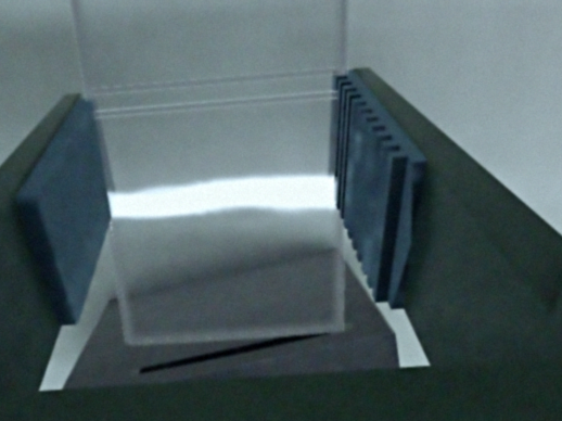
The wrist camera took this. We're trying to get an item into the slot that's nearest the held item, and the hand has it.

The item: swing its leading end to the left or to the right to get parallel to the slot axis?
Right

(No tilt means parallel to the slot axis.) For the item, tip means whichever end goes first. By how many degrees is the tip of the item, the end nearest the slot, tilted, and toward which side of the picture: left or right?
9° to the left

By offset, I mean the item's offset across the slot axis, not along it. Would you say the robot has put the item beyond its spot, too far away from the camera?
No

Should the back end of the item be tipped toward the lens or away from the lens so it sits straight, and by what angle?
Away from the lens, 2°

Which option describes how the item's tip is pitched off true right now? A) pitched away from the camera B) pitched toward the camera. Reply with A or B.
A
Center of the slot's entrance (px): (239, 350)
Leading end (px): (233, 338)
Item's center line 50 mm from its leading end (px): (217, 112)
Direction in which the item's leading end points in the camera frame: [0.08, 0.91, 0.42]
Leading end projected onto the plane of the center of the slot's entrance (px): (240, 363)
